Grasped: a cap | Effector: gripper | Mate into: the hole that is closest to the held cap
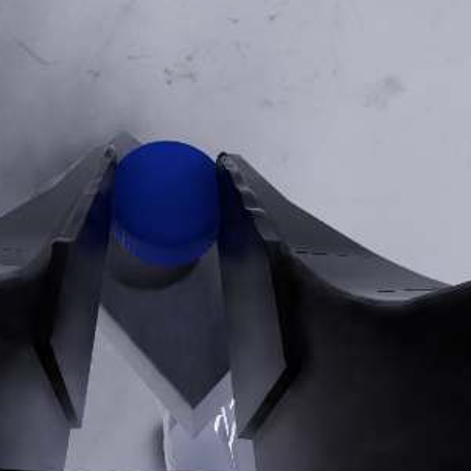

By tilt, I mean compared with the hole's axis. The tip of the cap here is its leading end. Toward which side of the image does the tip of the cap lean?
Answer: Left
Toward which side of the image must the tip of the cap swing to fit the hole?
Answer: Right
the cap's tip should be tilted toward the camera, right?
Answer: yes
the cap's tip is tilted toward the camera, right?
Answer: no
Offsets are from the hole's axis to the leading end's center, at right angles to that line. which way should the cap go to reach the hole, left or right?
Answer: left
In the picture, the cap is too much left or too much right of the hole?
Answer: Too much right
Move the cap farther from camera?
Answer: Yes
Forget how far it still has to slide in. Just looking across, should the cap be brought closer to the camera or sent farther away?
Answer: farther away
